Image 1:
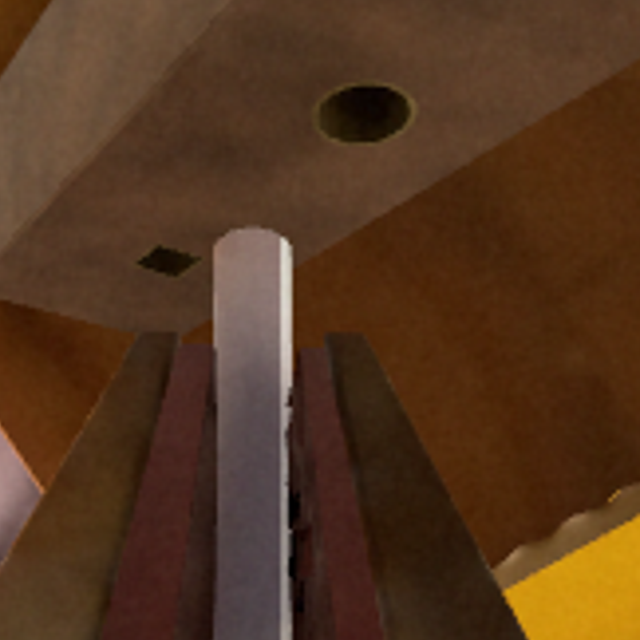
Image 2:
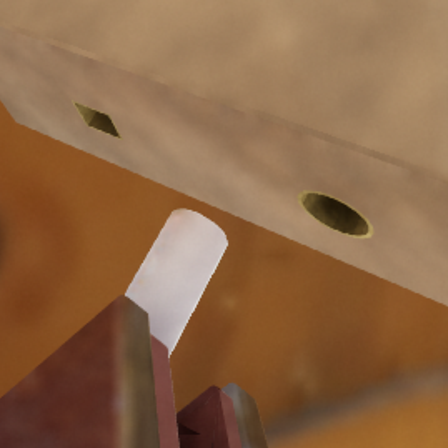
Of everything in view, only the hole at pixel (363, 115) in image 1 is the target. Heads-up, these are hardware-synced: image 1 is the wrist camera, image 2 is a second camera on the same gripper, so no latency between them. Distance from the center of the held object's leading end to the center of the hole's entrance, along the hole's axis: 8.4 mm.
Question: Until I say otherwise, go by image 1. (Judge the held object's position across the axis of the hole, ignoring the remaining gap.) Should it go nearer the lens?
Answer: Yes

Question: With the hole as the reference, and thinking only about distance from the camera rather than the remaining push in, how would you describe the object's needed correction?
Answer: Closer to the camera

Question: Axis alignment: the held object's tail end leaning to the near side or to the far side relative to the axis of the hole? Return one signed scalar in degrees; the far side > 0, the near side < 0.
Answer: 0
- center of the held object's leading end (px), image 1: [252, 244]
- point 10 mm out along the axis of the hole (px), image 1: [366, 214]
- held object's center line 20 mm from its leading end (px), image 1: [250, 443]
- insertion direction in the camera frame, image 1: [0.01, -0.96, 0.27]
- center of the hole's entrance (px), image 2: [334, 214]
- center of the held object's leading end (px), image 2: [201, 224]
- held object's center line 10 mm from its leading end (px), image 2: [157, 305]
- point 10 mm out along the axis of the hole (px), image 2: [298, 293]
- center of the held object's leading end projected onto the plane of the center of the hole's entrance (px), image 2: [234, 163]
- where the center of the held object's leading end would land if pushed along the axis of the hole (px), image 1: [252, 167]
